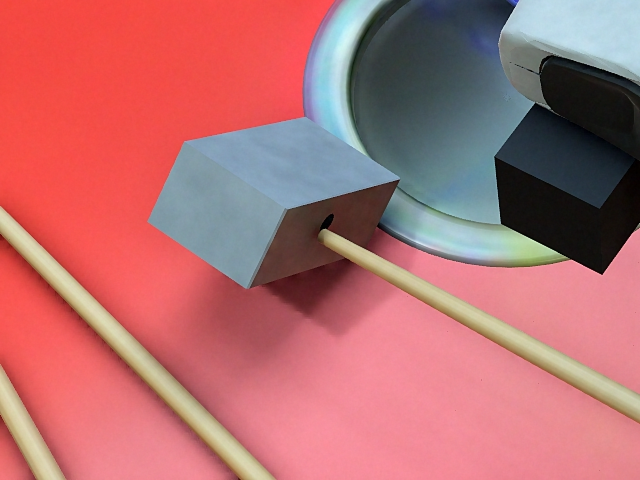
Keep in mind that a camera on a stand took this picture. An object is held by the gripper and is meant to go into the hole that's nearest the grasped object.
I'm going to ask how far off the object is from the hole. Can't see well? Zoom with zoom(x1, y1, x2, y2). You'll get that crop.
zoom(260, 190, 410, 340)
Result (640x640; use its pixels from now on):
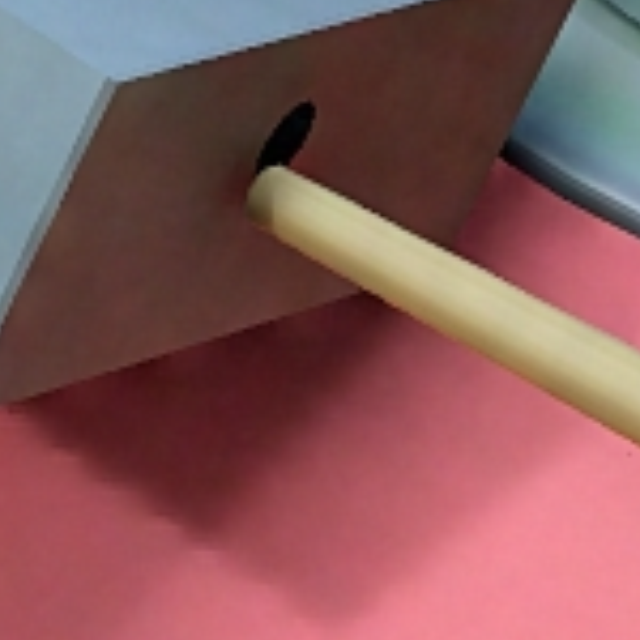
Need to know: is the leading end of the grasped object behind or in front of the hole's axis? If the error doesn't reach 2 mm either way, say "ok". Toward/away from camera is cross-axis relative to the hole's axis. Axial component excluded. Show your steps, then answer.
Leading end at (258, 190), hole at (285, 142)
Gap along the axis ≈ 2.2 mm
Pushed straight in, it lands at (231, 172)
Its miss has a component of 28.4 px toward the viewer
Scale that way ≈ 5.04 px/mm
Offset = 28.4 / 5.04 = 5.6 mm
Final answer: in front
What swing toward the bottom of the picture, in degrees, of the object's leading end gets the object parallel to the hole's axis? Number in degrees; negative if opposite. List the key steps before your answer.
Leading end at (258, 190)
20 mm back along its center line: (511, 328)
If it were straight, that would be at (501, 350)
The difference has a component of 24.3 px toward the top of the picture
At about 15.41 px/mm, that's 24.3 / 15.41 = 1.6 mm
Its back end leans asin(1.6 / 20) = 5° that way, so its leading end points toward the bottom of the picture
Final answer: -5
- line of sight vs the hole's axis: 71°
